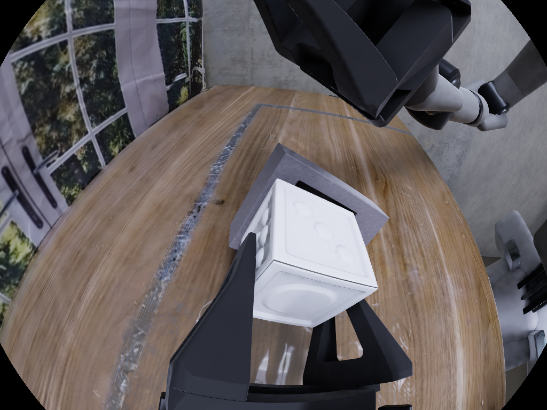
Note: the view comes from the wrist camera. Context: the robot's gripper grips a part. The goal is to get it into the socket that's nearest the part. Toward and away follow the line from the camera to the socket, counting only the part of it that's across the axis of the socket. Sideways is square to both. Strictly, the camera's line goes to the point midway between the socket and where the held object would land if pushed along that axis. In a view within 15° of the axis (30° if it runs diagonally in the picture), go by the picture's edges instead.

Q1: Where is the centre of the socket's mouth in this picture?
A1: (308, 228)
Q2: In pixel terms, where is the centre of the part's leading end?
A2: (295, 226)
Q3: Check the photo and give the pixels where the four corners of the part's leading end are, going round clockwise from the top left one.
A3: (276, 176), (354, 212), (307, 260), (241, 238)
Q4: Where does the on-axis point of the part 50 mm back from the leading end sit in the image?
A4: (299, 299)
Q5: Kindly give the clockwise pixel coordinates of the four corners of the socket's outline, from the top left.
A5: (298, 179), (357, 213), (314, 264), (256, 243)
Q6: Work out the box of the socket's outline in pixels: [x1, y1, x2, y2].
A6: [256, 179, 357, 264]
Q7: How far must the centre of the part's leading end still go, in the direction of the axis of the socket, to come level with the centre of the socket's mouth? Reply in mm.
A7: 10 mm
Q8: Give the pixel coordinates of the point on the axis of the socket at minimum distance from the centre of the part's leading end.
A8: (312, 237)
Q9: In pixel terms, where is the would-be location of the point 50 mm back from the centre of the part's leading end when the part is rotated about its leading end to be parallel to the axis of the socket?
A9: (318, 288)
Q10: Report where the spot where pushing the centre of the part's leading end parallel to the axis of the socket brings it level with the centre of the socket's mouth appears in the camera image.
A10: (292, 218)
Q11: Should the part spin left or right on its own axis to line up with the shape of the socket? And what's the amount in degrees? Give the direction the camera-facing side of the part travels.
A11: right, 5 degrees
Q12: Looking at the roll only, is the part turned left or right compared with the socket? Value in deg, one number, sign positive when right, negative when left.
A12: -5
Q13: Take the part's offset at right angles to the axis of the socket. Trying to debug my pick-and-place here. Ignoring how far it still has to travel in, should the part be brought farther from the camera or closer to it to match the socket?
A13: Farther
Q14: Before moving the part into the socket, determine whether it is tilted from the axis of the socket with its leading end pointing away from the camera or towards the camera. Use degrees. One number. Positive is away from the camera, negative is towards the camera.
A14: -5
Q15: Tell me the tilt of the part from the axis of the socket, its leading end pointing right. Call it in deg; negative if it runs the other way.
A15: 12
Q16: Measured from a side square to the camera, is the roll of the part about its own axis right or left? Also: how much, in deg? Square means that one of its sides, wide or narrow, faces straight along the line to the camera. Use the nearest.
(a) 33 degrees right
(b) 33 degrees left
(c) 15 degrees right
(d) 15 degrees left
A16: a
